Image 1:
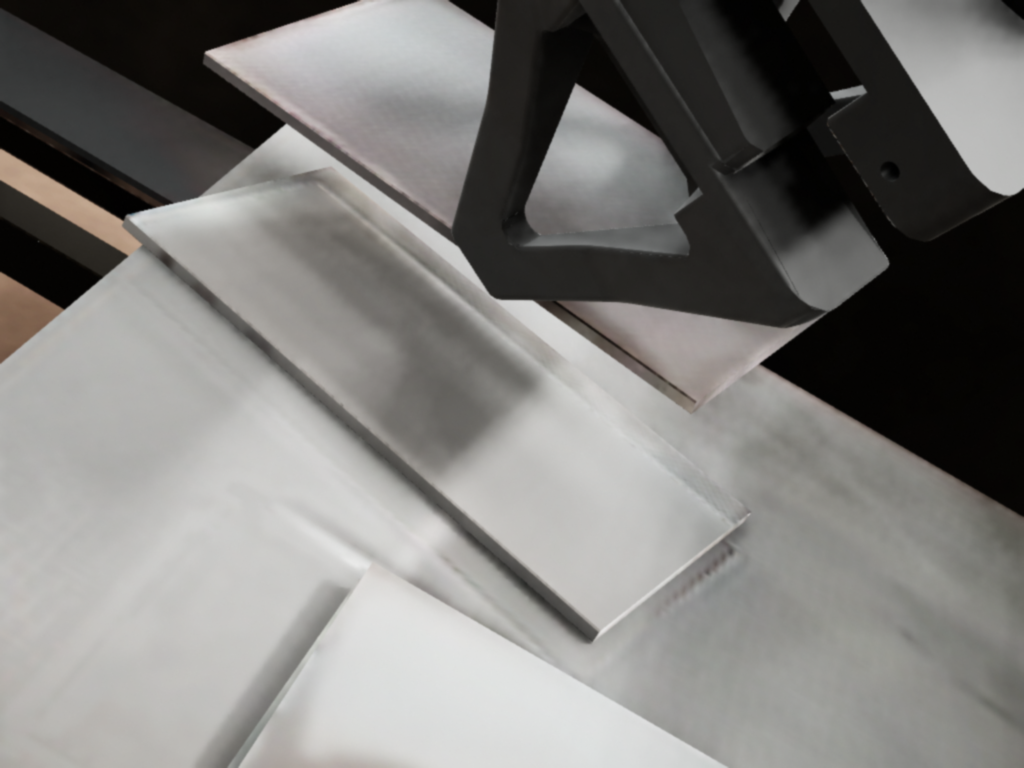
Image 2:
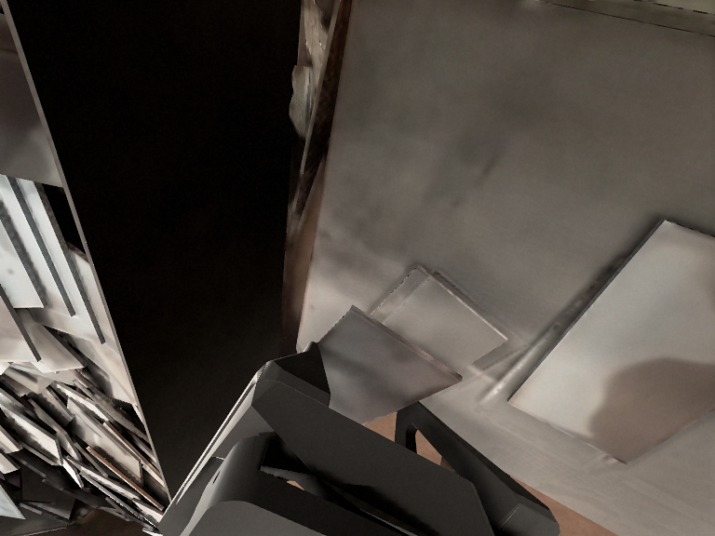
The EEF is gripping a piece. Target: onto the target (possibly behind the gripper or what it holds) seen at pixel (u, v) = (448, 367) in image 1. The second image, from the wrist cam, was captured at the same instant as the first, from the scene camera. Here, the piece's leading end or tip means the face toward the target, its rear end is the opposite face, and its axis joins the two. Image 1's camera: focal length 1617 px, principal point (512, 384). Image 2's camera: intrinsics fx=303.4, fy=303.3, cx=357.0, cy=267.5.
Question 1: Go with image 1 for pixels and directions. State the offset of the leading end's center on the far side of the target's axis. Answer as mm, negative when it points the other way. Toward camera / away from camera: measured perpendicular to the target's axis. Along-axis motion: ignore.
18.8

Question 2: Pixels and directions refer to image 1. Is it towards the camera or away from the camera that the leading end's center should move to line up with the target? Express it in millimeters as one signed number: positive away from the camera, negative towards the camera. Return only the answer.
-18.8

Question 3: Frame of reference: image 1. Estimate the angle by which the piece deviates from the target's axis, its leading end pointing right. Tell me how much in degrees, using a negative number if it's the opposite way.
9.0

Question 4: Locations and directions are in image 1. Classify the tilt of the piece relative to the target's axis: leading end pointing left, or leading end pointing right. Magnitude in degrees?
9.0 degrees right

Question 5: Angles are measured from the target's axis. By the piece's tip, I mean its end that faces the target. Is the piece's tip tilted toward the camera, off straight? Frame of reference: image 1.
No.

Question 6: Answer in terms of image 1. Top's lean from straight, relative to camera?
8.5° toward the camera.

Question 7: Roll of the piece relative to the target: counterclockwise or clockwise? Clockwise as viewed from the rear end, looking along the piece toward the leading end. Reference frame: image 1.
clockwise
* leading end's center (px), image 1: (534, 175)
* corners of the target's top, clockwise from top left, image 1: (123, 214), (332, 165), (754, 511), (600, 633)
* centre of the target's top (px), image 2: (399, 354)
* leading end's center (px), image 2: (349, 382)
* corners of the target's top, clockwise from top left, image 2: (417, 265), (508, 341), (387, 416), (324, 362)
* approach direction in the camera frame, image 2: [0.41, -0.43, 0.80]
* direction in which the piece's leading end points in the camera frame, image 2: [0.30, -0.60, 0.74]
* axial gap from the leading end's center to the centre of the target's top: 34.1 mm
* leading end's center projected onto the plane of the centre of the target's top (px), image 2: (371, 344)
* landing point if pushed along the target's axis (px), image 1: (458, 316)
